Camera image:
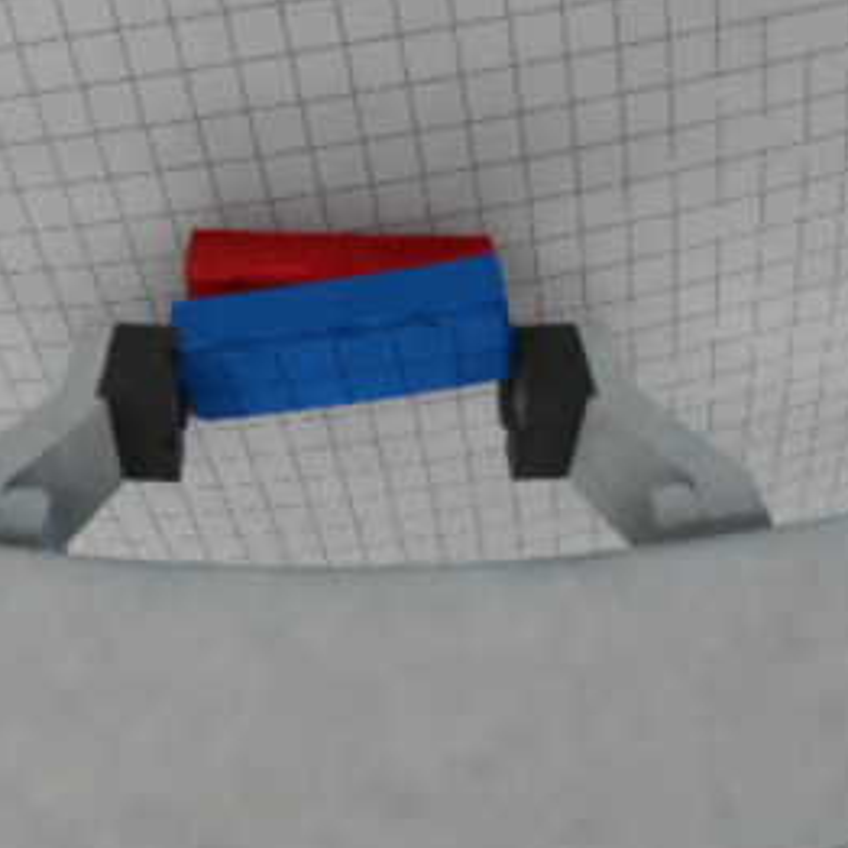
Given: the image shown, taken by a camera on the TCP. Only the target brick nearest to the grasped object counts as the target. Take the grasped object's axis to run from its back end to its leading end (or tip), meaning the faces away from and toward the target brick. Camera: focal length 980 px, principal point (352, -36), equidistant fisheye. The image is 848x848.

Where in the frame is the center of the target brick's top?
(340, 317)
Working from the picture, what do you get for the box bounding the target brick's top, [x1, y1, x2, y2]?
[188, 275, 495, 351]
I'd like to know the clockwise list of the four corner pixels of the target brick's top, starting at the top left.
(188, 275), (495, 281), (484, 351), (192, 346)
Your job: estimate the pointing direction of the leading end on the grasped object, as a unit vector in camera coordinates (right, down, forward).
[-0.03, -0.38, 0.92]
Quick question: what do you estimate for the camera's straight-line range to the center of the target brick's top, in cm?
15.2 cm
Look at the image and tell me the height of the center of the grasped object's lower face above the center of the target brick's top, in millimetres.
4 mm
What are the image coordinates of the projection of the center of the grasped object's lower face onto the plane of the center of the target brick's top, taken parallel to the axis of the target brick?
(340, 303)
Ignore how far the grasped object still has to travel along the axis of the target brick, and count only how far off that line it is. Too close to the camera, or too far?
Too close.
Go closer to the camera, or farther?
Farther.
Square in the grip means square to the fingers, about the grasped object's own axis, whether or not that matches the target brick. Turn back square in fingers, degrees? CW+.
+12°
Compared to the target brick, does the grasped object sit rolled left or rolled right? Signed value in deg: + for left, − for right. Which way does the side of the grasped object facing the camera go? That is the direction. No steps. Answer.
13
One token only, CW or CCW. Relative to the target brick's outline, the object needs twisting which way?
CW
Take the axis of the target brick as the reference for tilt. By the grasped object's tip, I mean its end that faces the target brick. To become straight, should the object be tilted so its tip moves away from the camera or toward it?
It should be tilted so its tip moves away from the camera.
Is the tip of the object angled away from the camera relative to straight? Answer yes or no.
no
